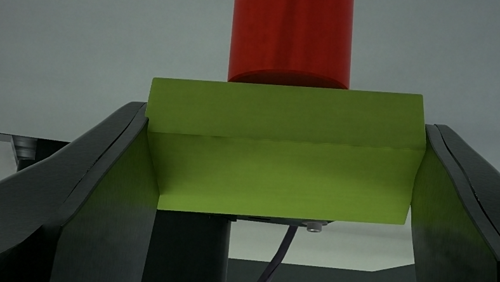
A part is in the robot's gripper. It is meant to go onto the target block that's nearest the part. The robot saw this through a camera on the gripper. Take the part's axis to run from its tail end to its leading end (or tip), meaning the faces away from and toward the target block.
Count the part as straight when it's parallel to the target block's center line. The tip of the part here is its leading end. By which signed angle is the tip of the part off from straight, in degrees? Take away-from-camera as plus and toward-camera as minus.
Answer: +23°
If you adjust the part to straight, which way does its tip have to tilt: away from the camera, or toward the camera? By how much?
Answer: Toward the camera, 23 degrees
